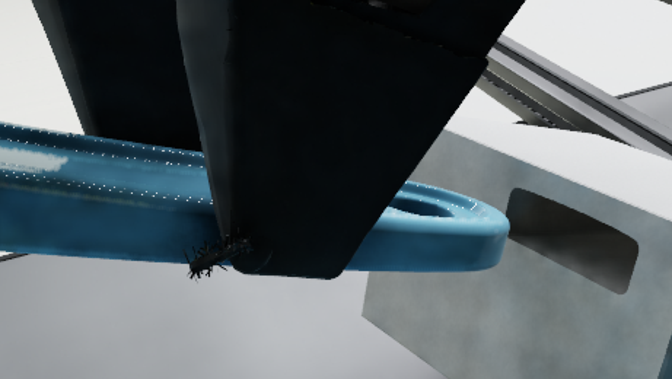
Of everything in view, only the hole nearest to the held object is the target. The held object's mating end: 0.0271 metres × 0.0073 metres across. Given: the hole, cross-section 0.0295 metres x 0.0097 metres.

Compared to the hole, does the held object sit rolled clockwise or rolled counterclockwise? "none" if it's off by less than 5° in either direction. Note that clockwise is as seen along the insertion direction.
none
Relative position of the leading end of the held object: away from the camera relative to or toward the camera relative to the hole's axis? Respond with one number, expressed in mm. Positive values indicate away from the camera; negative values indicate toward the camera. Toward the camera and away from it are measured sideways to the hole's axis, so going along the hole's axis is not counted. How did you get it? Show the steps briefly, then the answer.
Leading end at (484, 223), hole at (565, 236)
Gap along the axis ≈ 13.5 mm
Pushed straight in, it lands at (543, 223)
Its miss has a component of 22.5 px away from the camera
Scale that way ≈ 4.43 px/mm
Offset = 22.5 / 4.43 = 5.1 mm
Answer: 5.1
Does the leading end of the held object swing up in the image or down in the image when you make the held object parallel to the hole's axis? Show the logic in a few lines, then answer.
Leading end at (484, 223)
50 mm back along its center line: (141, 192)
If it were straight, that would be at (139, 225)
The difference has a component of 32.6 px up in the image
At about 9.45 px/mm, that's 32.6 / 9.45 = 3.4 mm
Its tail end leans asin(3.4 / 50) = 4° that way, so its leading end points down in the image
Answer: up
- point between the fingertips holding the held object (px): (181, 228)
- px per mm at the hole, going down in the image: 6.1
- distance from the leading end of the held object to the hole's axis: 5.5 mm
